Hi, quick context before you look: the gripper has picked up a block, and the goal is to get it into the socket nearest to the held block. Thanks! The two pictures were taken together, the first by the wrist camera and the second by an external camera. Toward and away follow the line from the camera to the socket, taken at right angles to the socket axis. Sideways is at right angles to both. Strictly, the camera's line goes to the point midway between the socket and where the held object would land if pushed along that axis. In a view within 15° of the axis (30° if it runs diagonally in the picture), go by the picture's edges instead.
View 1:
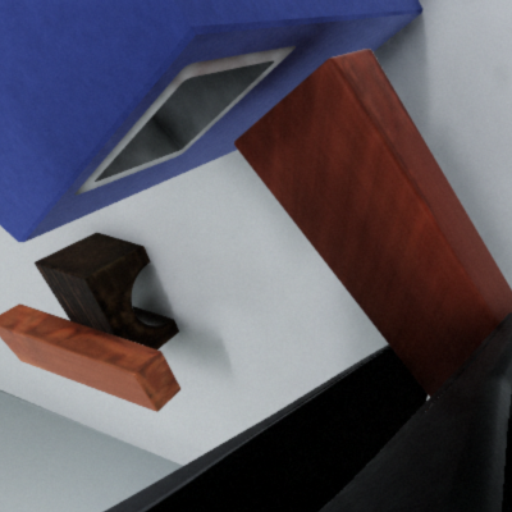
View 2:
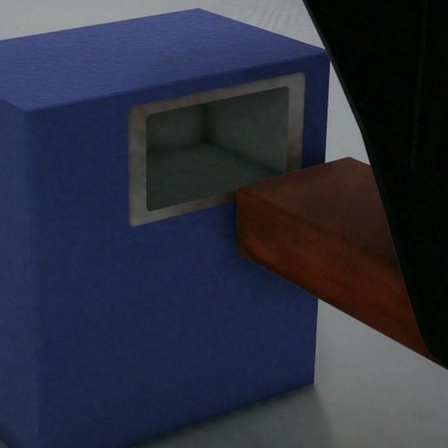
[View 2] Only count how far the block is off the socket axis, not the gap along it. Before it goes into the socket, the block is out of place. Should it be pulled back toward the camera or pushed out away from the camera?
Pulled back
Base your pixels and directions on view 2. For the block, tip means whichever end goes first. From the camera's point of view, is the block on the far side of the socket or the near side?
The far side
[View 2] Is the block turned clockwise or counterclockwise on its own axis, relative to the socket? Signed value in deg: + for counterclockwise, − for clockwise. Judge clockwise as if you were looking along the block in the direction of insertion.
1
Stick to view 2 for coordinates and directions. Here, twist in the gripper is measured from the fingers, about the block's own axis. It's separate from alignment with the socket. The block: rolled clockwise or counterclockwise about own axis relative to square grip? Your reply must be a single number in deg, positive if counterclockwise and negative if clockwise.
1
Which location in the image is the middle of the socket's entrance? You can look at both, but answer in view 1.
(183, 122)
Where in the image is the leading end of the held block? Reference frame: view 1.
(298, 95)
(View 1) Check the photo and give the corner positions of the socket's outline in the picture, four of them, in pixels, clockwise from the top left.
(185, 78), (276, 60), (181, 149), (92, 183)
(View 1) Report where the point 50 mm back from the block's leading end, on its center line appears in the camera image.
(437, 299)
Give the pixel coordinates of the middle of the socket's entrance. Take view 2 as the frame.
(219, 147)
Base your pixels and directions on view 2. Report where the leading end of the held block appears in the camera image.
(292, 203)
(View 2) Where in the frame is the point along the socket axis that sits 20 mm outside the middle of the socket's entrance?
(283, 177)
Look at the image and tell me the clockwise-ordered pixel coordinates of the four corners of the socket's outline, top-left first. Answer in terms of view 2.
(145, 114), (289, 85), (286, 177), (146, 212)
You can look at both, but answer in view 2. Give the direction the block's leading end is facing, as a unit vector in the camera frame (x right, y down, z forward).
[-0.53, -0.33, 0.78]
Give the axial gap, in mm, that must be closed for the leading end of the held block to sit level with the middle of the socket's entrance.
5.7 mm
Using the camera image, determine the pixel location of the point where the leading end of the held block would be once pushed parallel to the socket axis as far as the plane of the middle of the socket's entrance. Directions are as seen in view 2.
(275, 195)
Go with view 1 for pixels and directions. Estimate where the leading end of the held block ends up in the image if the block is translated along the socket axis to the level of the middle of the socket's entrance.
(278, 66)
